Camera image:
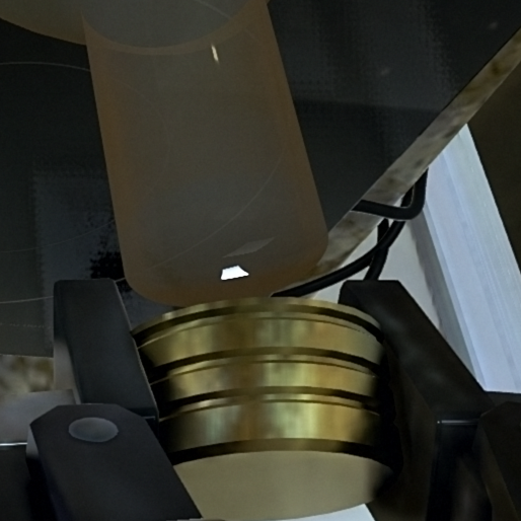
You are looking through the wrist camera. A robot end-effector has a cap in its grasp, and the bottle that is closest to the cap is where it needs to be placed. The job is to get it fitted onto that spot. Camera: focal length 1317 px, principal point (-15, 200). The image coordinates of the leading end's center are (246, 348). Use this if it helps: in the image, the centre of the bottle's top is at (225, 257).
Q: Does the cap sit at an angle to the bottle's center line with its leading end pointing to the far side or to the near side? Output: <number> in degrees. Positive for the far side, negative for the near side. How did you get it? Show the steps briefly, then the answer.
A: If it were straight, the cap would be seen about 64° from end-on
It's seen about 69° from end-on
Its rear end leans 69 - 64 = 5° to the far side, so its leading end points to the near side
Answer: -5
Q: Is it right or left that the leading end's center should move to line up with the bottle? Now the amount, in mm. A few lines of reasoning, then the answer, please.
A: Leading end at (246, 348), bottle at (225, 257)
Gap along the axis ≈ 12.2 mm
Pushed straight on, it lands at (226, 258)
Its miss has a component of 1.0 px right
Scale that way ≈ 8.37 px/mm
Offset = 1.0 / 8.37 = 0.1 mm
Answer: 0.1 mm left
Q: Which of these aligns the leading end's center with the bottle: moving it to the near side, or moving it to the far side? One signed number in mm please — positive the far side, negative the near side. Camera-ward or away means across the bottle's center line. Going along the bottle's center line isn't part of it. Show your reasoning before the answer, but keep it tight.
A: Leading end at (246, 348), bottle at (225, 257)
Gap along the axis ≈ 12.2 mm
Pushed straight on, it lands at (226, 258)
Its miss has a component of 1.8 px to the far side
Scale that way ≈ 4.07 px/mm
Offset = 1.8 / 4.07 = 0.4 mm
Answer: -0.4
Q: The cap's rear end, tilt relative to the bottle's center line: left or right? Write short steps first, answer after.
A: Leading end at (246, 348)
10 mm back along its center line: (255, 431)
If it were straight, that would be at (263, 428)
The difference has a component of 8.9 px left
At about 9.03 px/mm, that's 8.9 / 9.03 = 1.0 mm
Its rear end leans asin(1.0 / 10) = 6° that way, so its leading end points right
Answer: left
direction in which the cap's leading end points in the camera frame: [-0.01, -0.88, 0.47]
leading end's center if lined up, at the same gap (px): (244, 347)
